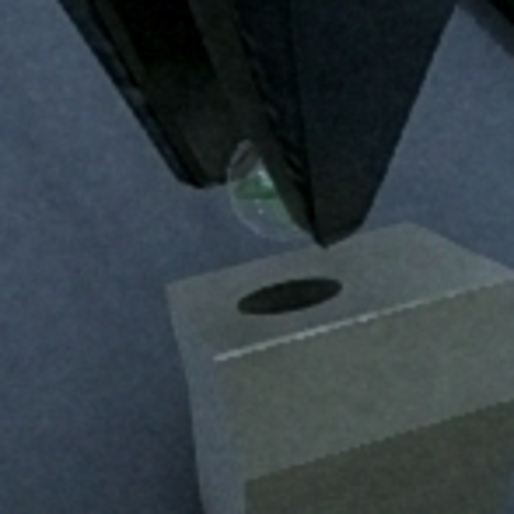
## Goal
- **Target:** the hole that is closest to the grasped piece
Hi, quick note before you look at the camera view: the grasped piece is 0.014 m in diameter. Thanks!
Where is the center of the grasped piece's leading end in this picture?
[292, 236]

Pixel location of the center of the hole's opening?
[289, 295]

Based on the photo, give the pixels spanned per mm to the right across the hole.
7.3

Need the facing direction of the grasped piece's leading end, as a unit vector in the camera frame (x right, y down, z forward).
[0.16, 0.88, 0.44]

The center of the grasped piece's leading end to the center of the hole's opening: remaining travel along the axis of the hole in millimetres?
9 mm

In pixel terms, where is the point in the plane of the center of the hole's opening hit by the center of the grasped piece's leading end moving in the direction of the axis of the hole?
[305, 298]

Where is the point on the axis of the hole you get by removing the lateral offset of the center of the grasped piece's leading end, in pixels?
[276, 235]

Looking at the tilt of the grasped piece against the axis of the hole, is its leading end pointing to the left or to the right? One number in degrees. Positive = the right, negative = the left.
0

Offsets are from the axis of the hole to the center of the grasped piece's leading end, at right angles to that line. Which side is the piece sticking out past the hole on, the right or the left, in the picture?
right

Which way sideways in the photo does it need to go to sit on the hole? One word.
left

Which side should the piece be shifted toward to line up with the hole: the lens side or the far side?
the far side

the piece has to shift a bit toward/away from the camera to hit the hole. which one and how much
away, 3 mm

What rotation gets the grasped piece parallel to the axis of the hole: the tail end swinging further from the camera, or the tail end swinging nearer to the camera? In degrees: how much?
Further, 2°
